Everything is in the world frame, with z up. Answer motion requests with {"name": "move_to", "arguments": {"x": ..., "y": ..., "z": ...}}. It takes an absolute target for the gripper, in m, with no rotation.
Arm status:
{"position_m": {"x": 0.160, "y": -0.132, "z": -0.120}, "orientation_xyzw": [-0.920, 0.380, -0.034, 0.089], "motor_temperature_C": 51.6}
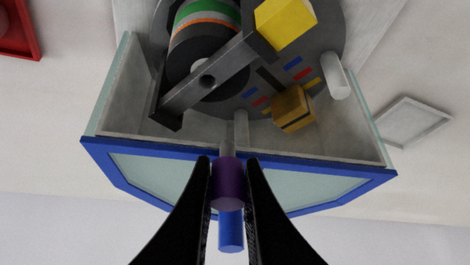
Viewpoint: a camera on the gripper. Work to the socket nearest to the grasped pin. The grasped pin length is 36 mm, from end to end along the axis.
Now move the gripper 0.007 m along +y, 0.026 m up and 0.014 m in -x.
{"name": "move_to", "arguments": {"x": 0.146, "y": -0.125, "z": -0.094}}
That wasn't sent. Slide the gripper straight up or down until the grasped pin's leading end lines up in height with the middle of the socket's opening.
{"name": "move_to", "arguments": {"x": 0.160, "y": -0.132, "z": -0.157}}
